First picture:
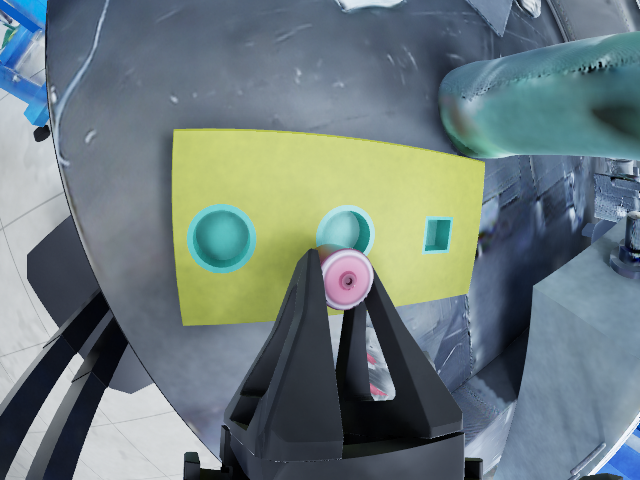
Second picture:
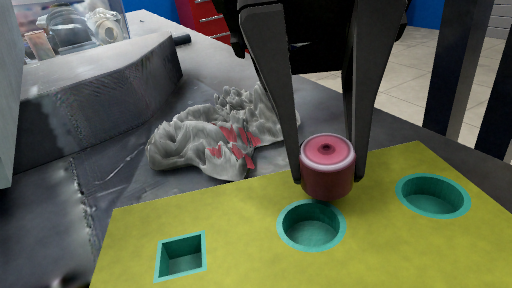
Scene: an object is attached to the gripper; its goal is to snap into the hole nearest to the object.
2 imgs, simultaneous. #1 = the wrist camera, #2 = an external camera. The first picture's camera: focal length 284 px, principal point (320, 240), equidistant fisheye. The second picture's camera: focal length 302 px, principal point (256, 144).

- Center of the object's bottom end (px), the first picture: (328, 271)
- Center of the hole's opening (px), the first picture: (346, 236)
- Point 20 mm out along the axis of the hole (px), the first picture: (364, 246)
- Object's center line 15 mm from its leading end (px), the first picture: (342, 278)
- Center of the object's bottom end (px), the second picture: (326, 179)
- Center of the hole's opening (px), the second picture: (310, 223)
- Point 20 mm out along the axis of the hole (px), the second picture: (308, 190)
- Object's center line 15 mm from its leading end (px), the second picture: (326, 157)
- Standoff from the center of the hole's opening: 11.9 mm
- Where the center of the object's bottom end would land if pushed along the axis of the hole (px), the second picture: (326, 198)
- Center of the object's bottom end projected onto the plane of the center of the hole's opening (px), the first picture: (320, 263)

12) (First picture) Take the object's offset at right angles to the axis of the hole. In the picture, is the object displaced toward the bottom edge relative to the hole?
Yes

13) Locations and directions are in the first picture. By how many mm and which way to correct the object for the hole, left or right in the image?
13.6 mm right

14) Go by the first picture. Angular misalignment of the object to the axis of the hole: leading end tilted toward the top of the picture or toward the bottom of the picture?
Down
